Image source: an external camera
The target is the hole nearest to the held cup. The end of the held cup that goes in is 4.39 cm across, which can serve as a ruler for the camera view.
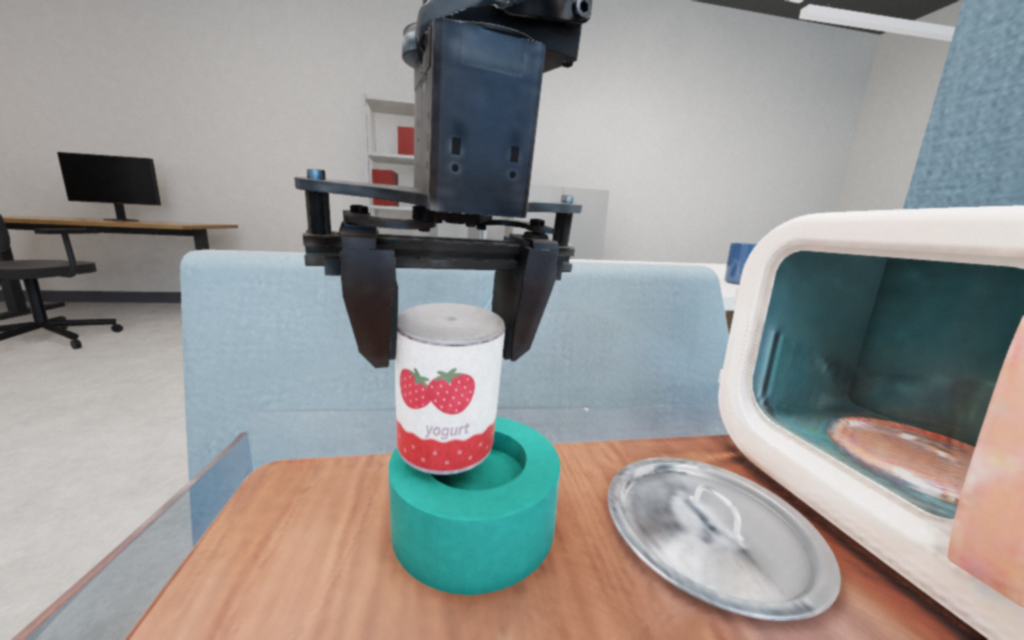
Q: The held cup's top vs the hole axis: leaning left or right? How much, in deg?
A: 2° right

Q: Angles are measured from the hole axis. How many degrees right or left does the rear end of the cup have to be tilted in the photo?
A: 2° left.

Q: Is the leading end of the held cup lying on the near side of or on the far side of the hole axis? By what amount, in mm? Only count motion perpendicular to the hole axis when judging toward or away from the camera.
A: 4 mm to the far side

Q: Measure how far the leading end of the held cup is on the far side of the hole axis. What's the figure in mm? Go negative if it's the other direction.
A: 4

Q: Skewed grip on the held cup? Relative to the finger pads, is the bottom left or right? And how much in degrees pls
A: 0°

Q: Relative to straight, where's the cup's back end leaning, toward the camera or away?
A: It's leaning toward the camera.

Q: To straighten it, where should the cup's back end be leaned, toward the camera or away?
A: It should be leaned away from the camera.

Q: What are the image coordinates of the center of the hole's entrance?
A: (476, 455)

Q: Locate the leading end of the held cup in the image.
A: (446, 440)

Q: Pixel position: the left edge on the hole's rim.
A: (424, 457)

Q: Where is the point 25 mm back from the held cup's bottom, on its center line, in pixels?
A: (448, 394)

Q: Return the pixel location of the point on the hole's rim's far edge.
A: (475, 429)

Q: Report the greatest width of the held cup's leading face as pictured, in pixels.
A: 95

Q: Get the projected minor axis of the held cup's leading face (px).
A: 61

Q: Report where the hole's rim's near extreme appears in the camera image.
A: (478, 490)

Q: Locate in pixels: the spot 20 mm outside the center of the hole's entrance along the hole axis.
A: (477, 416)

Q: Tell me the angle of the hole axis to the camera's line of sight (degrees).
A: 56

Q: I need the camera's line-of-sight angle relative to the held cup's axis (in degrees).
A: 52

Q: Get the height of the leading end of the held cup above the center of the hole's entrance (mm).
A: 6
